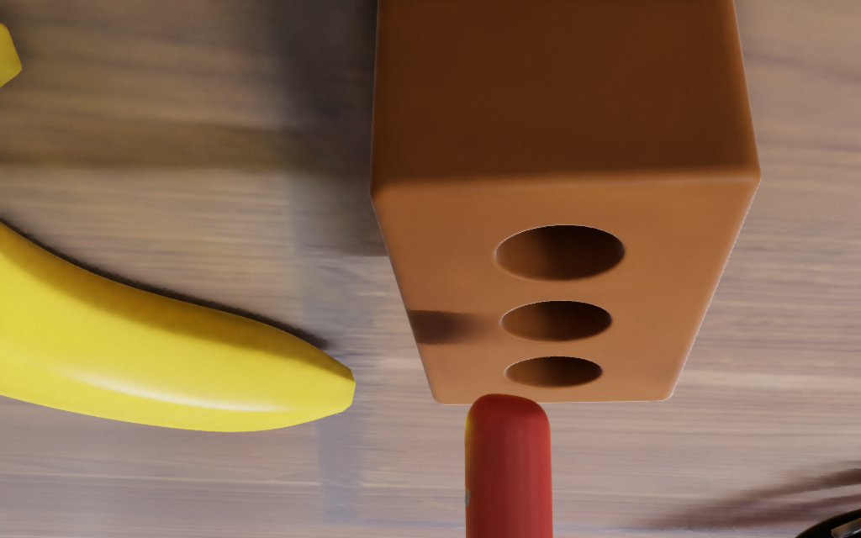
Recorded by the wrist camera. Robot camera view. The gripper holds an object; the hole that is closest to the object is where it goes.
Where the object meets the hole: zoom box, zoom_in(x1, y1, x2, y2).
zoom_in(330, 170, 650, 490)
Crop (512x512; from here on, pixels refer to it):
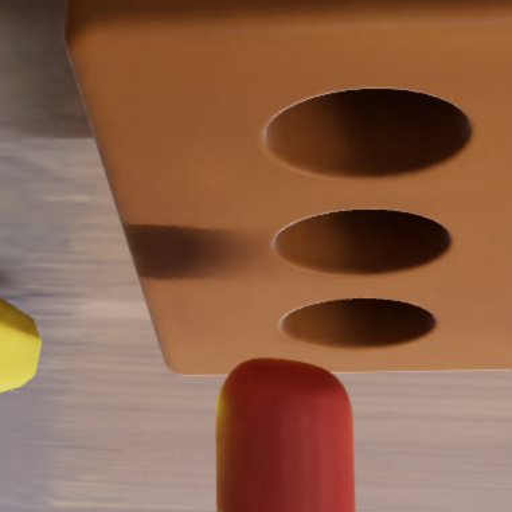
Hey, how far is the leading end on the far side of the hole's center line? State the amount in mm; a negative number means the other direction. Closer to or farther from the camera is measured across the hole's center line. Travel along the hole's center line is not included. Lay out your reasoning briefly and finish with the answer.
Leading end at (283, 365), hole at (361, 244)
Gap along the axis ≈ 13.8 mm
Pushed straight in, it lands at (280, 250)
Its miss has a component of 3.8 px farther from the camera
Scale that way ≈ 3.34 px/mm
Offset = 3.8 / 3.34 = 1.1 mm
=> 1.1
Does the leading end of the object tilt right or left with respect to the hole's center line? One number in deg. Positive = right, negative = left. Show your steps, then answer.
Leading end at (283, 365)
10 mm back along its center line: (277, 452)
If it were straight, that would be at (285, 453)
The difference has a component of 7.8 px left
At about 9.21 px/mm, that's 7.8 / 9.21 = 0.8 mm
Its back end leans asin(0.8 / 10) = 5° that way, so its leading end points right
=> 5
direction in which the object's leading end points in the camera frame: [0.10, -0.89, 0.44]
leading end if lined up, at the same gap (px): (366, 360)
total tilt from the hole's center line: 5 degrees
